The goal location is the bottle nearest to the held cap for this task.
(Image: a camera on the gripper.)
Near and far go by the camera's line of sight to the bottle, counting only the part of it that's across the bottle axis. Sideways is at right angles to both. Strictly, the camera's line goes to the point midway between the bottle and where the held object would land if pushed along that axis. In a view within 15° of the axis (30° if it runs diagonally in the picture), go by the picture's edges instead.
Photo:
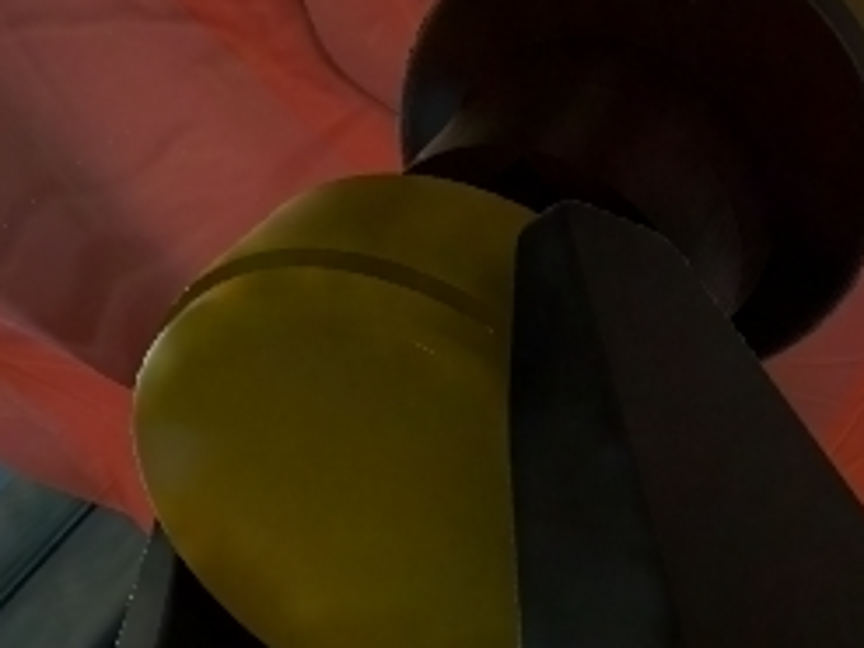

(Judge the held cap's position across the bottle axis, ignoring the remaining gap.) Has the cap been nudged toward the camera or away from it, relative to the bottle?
Toward it
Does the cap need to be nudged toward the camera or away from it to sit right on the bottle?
Away from it
